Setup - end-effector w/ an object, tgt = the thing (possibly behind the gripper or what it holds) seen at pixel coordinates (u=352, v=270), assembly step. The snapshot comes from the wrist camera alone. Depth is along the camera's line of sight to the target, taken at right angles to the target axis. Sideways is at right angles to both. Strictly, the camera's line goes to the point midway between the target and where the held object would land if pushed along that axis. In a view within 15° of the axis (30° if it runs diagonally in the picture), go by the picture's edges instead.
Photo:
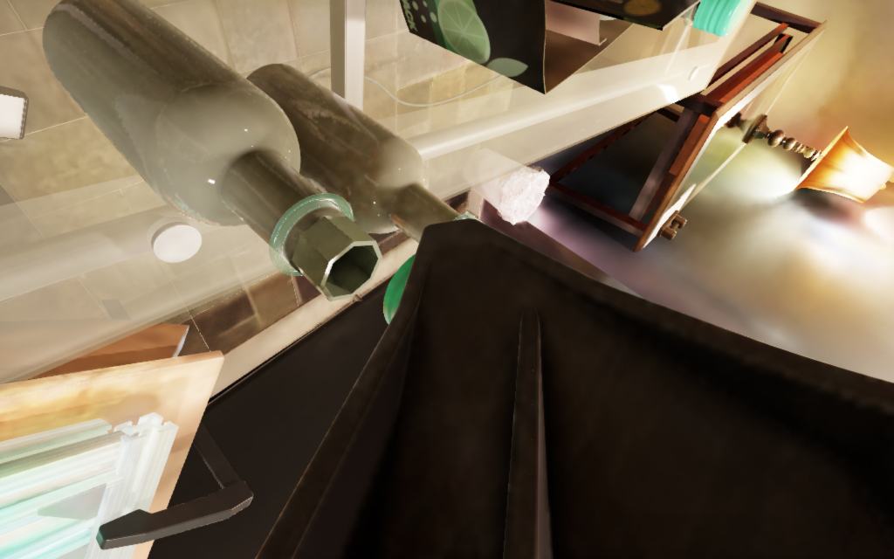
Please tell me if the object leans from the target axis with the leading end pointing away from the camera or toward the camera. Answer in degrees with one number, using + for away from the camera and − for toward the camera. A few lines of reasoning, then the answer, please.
Leading end at (428, 290)
10 mm back along its center line: (452, 312)
If it were straight, that would be at (458, 315)
The difference has a component of 4.3 px toward the camera
At about 1.52 px/mm, that's 4.3 / 1.52 = 2.8 mm
Its rear end leans asin(2.8 / 10) = 16° that way, so its leading end points away from the camera
Answer: 16

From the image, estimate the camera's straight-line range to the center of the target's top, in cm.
11.6 cm

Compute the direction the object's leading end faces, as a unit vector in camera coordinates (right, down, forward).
[-0.58, -0.48, 0.66]

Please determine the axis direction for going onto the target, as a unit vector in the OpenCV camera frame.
[-0.71, -0.57, 0.41]

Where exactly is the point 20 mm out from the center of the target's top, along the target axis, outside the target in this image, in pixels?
(403, 316)

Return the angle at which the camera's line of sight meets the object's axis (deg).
48°

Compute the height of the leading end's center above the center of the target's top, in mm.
20.7 mm

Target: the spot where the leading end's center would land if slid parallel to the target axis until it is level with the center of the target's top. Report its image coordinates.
(375, 245)

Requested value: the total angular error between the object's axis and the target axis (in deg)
17°
